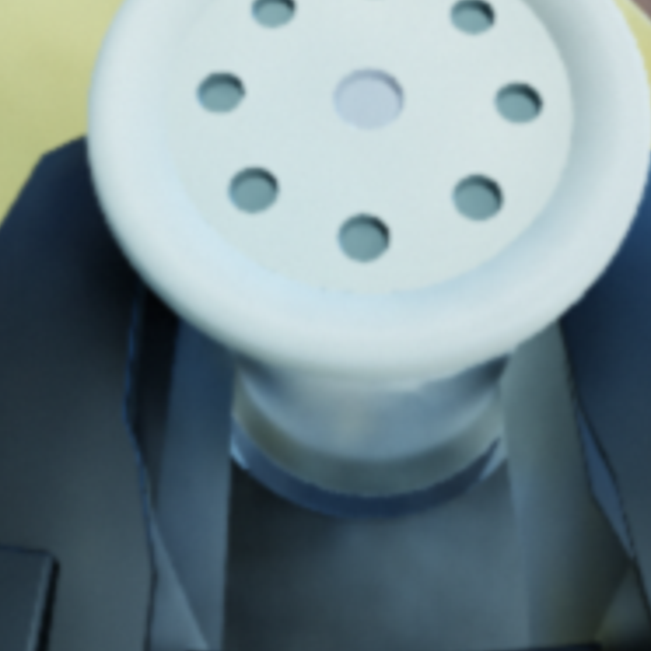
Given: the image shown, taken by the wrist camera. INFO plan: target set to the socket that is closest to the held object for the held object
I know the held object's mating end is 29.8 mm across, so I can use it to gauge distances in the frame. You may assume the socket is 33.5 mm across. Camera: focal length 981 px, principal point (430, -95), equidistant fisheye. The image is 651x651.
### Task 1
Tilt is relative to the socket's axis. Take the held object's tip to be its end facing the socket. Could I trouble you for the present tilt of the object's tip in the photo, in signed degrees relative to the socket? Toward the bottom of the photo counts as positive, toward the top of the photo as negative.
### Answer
+2°
